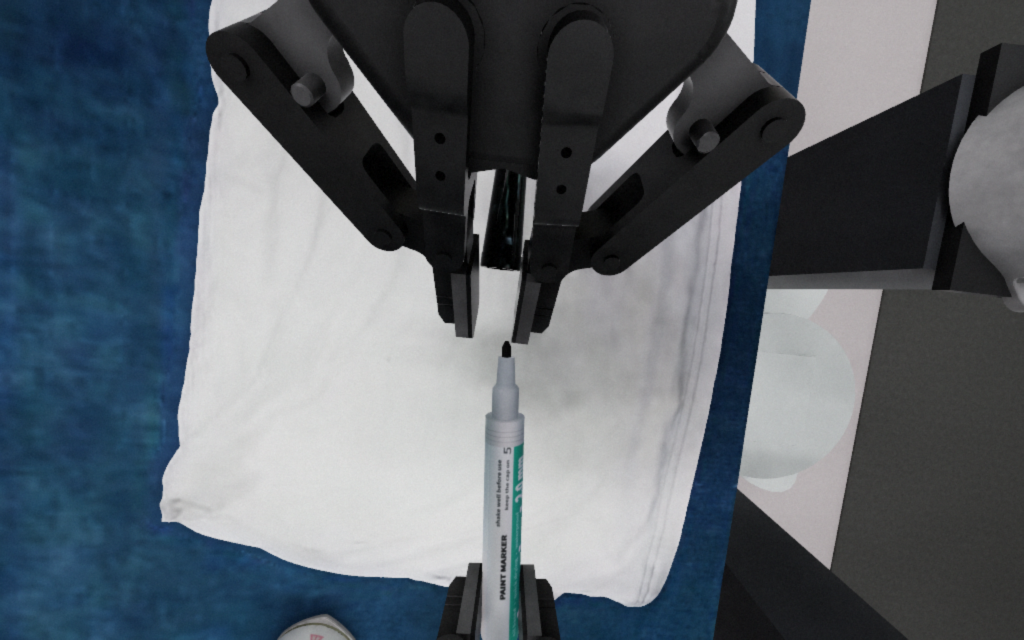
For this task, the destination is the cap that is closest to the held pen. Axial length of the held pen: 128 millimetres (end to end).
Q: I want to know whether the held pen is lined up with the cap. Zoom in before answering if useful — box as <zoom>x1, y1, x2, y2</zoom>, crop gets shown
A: <zoom>440, 250, 620, 430</zoom>
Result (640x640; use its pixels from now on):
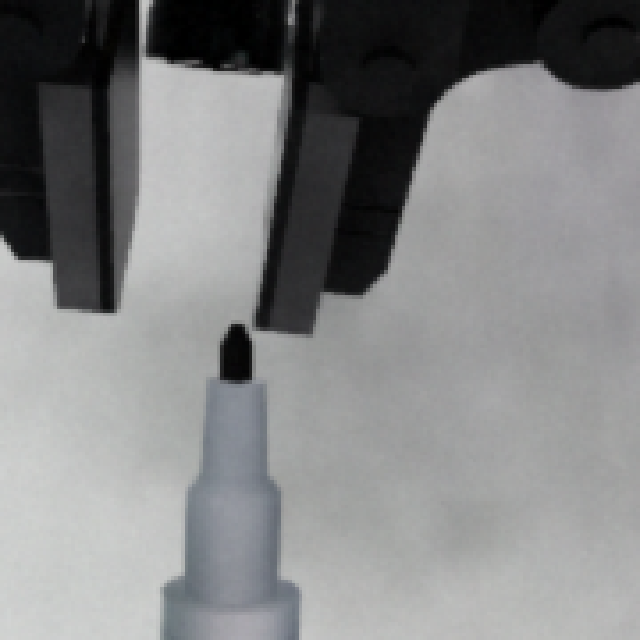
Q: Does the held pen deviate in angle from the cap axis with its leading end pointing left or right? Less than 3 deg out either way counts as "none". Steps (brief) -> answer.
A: Leading end at (237, 323)
30 mm back along its center line: (231, 577)
If it were straight, that would be at (208, 574)
The difference has a component of 23.0 px right
At about 8.5 px/mm, that's 23.0 / 8.5 = 2.7 mm
Its back end leans asin(2.7 / 30) = 5° that way, so its leading end points left
Final answer: left
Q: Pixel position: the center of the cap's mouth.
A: (214, 67)
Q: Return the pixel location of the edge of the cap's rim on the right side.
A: (264, 73)
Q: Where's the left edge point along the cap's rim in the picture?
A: (163, 61)
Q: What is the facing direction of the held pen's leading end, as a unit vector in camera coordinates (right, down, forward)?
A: [0.02, -1.00, -0.06]
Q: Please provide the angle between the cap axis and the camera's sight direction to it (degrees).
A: 87 deg
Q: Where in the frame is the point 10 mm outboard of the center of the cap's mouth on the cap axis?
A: (204, 154)
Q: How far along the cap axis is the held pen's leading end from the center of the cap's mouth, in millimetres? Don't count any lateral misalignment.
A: 29.0 mm
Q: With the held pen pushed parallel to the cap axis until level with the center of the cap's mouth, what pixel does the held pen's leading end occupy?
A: (266, 73)
